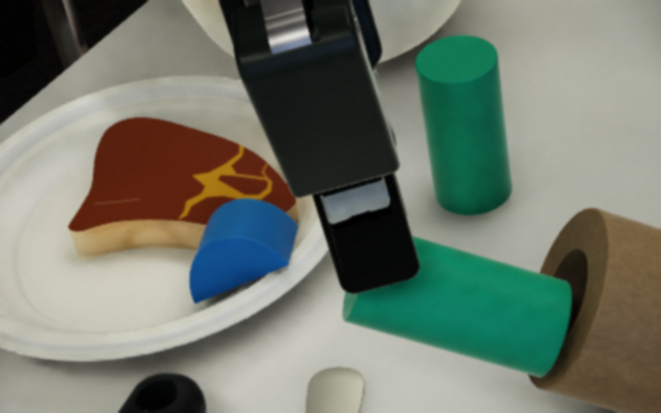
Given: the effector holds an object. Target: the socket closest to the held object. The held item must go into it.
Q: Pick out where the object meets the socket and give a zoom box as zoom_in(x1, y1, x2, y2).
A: zoom_in(330, 133, 610, 413)
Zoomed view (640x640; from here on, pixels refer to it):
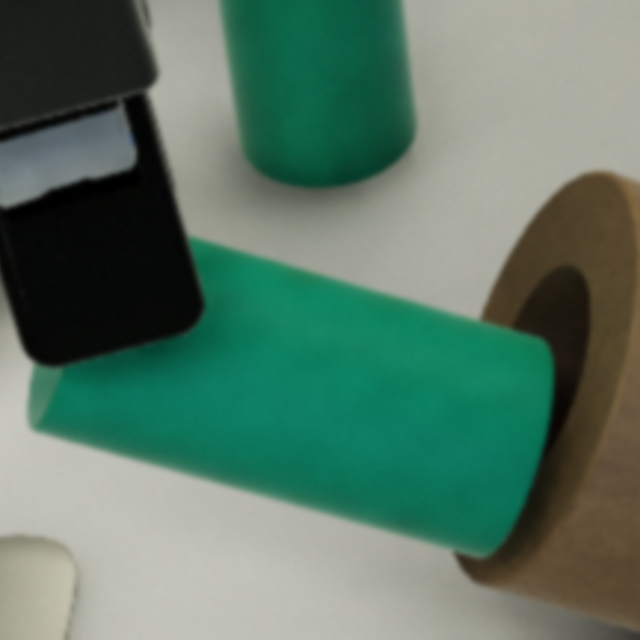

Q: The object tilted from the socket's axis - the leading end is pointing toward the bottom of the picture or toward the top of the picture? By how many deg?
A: Up, 0.8 deg

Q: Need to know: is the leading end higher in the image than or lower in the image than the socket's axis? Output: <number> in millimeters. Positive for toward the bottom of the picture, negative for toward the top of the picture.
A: 9.6

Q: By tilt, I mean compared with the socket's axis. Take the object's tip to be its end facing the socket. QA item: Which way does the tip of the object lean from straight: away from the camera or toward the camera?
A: The tip leans 5.3° toward the camera.

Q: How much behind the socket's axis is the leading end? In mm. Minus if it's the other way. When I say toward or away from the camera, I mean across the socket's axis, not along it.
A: -7.1

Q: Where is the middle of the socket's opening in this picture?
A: (536,375)

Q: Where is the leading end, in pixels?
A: (512,448)

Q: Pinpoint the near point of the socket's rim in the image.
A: (578,387)

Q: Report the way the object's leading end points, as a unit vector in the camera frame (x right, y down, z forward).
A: [0.95, 0.28, 0.12]

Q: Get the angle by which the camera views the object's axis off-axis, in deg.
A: 74.6 deg

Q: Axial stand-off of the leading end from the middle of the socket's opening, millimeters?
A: 3.0 mm

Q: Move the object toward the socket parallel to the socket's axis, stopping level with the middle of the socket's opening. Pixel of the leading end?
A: (534,455)
